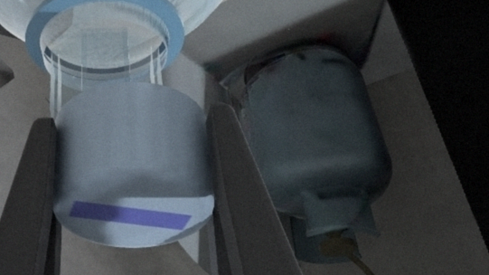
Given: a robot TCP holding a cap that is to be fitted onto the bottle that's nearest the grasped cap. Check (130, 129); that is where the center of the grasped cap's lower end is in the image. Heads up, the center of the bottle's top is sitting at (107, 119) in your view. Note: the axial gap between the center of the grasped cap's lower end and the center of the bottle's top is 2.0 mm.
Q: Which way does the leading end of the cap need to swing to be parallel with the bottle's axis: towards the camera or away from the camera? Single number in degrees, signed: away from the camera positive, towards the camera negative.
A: -4.1

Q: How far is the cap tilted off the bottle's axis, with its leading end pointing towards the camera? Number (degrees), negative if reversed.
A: -4.1

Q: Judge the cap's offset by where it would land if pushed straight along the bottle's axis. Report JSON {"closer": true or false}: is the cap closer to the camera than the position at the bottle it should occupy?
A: {"closer": false}

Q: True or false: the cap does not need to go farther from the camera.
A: True

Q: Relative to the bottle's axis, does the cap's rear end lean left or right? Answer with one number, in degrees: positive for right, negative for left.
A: -1.3

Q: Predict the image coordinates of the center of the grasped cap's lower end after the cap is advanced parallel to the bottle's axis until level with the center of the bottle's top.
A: (129, 120)

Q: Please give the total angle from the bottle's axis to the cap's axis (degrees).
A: 4.3
